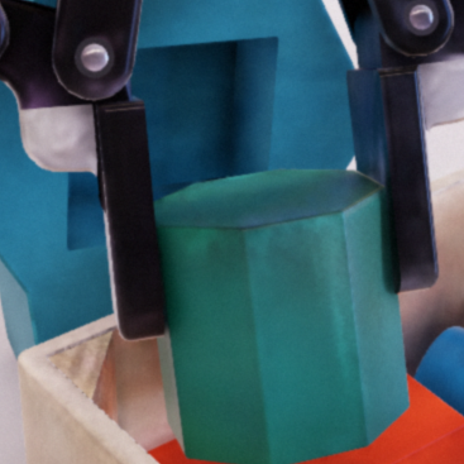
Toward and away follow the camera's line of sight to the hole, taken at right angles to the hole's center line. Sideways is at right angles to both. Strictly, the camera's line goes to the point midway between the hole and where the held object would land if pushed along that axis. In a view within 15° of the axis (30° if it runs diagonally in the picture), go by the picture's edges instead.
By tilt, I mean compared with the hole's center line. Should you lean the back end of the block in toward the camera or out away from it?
away
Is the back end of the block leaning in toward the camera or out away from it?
toward
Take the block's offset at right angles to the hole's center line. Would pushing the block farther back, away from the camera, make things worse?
Yes
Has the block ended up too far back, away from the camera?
Yes
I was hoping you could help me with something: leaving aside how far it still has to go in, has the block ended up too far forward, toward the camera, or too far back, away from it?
back
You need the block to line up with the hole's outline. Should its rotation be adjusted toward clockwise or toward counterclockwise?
It should be adjusted toward clockwise.
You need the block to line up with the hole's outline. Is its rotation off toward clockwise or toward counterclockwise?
It's off toward counterclockwise.
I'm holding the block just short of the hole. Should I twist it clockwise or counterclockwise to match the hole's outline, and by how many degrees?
Clockwise, 5 degrees.
